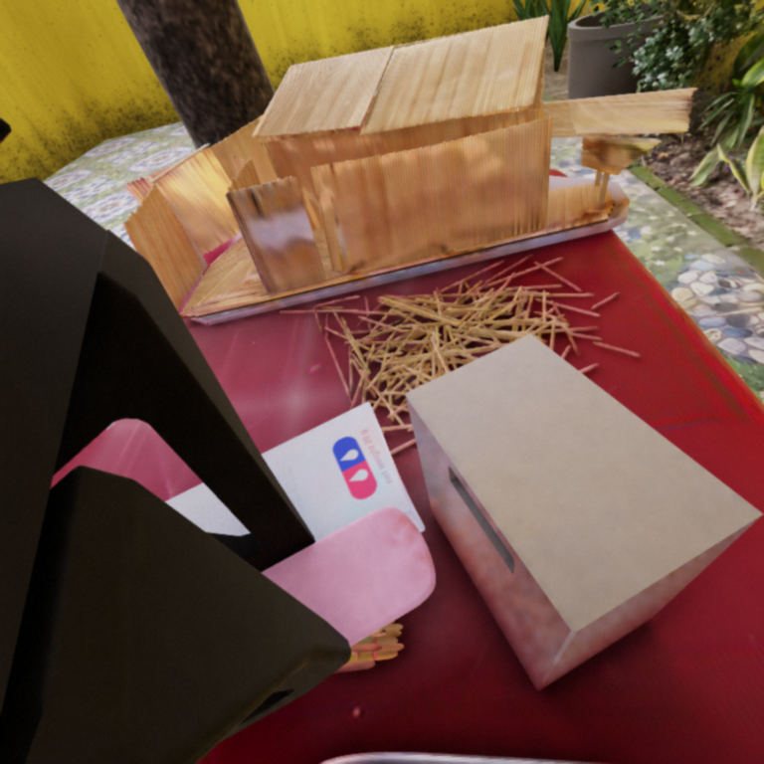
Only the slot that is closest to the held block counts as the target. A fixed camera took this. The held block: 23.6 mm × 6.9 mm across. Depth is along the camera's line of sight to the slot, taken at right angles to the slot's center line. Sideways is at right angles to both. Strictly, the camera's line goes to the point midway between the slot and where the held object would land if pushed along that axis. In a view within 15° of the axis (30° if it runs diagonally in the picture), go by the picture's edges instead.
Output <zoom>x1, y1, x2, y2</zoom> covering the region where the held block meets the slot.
<zoom>260, 360, 570, 670</zoom>
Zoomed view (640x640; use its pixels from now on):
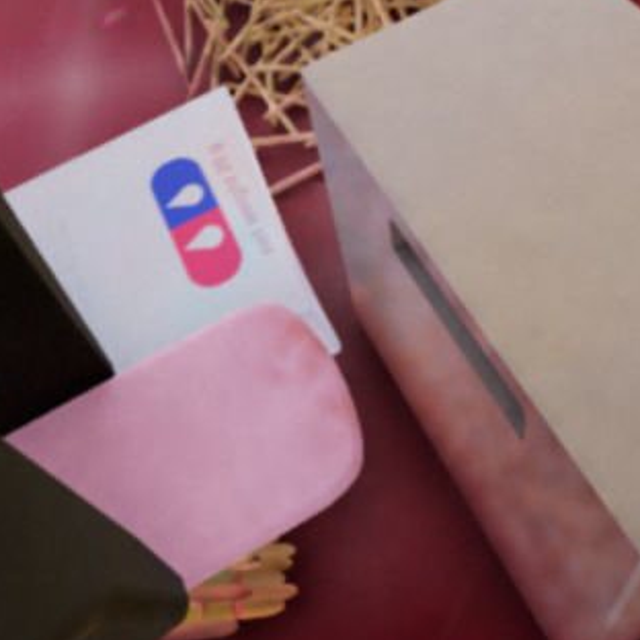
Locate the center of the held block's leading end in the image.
(338, 370)
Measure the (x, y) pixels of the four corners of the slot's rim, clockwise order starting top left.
(387, 212), (526, 412), (523, 443), (392, 249)
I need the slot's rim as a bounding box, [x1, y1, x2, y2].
[387, 212, 526, 443]
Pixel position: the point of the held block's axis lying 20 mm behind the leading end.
(190, 455)
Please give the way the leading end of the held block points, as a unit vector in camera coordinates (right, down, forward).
[0.89, -0.44, 0.14]
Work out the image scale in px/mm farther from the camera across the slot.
2.0
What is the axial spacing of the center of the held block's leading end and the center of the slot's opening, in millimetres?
11.9
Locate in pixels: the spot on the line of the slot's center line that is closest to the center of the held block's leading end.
(352, 373)
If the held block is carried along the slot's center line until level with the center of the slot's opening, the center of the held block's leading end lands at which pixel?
(423, 324)
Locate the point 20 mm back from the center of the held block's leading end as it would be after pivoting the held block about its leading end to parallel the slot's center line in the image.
(188, 451)
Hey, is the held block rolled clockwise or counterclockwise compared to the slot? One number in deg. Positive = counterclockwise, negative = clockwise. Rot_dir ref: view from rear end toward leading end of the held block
-14
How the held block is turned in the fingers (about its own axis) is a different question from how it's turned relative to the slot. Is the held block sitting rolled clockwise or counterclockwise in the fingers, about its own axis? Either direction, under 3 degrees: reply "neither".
Clockwise
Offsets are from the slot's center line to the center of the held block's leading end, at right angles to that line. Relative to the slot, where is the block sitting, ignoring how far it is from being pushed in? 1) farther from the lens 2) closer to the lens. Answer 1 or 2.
1
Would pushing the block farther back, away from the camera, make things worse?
Yes
